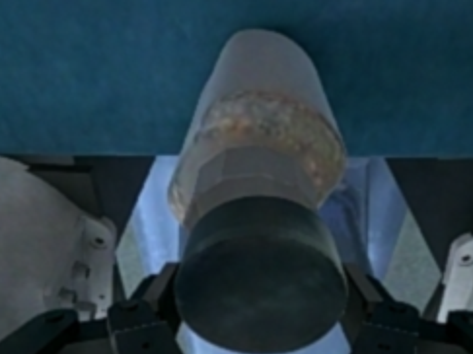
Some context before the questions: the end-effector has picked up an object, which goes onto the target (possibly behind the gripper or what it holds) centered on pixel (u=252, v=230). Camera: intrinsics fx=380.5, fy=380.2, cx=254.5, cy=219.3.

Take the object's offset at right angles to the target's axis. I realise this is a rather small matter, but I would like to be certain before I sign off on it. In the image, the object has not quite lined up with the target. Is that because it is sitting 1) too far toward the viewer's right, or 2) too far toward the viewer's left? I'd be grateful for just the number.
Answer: 1
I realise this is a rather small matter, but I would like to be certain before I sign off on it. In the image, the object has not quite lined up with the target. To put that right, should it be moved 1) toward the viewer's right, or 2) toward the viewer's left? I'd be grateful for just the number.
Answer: 2
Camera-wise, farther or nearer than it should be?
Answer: Farther
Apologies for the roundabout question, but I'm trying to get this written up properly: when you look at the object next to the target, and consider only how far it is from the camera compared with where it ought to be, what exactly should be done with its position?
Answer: Move it closer to the camera
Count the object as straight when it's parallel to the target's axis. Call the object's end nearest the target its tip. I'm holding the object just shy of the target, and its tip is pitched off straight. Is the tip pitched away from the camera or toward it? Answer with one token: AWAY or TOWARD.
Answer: AWAY
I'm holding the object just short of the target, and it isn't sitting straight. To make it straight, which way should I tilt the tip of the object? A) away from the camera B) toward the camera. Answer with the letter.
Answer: B
